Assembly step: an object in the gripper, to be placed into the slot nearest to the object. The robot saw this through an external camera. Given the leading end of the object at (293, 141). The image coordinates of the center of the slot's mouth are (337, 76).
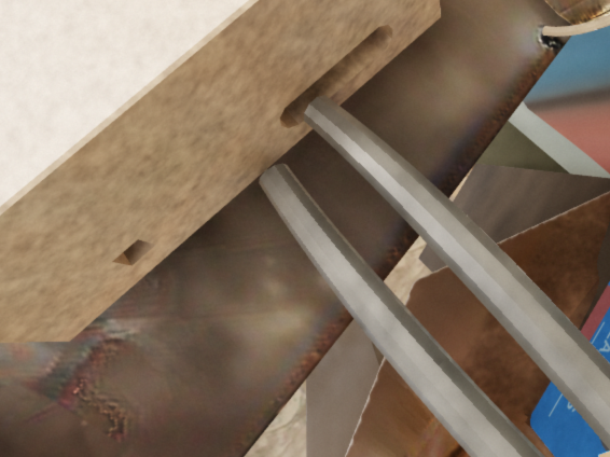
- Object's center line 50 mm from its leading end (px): (456, 321)
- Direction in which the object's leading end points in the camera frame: [-0.65, -0.67, 0.36]
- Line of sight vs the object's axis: 60°
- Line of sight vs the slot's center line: 61°
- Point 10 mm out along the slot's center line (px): (368, 107)
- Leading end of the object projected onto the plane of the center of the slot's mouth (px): (286, 133)
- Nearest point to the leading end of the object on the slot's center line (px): (345, 84)
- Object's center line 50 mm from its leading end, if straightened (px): (455, 323)

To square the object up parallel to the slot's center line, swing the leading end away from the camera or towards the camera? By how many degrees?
Towards, 2°

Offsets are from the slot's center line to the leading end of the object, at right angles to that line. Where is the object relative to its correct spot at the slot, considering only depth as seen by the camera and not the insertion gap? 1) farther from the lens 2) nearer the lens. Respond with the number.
1

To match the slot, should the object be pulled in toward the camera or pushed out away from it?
Pulled in

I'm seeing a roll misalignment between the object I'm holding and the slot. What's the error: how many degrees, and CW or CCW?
27° CCW

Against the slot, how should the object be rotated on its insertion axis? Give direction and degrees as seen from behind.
Clockwise 27°

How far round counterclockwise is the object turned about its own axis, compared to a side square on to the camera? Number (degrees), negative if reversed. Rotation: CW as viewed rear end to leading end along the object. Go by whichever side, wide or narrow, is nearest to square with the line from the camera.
27
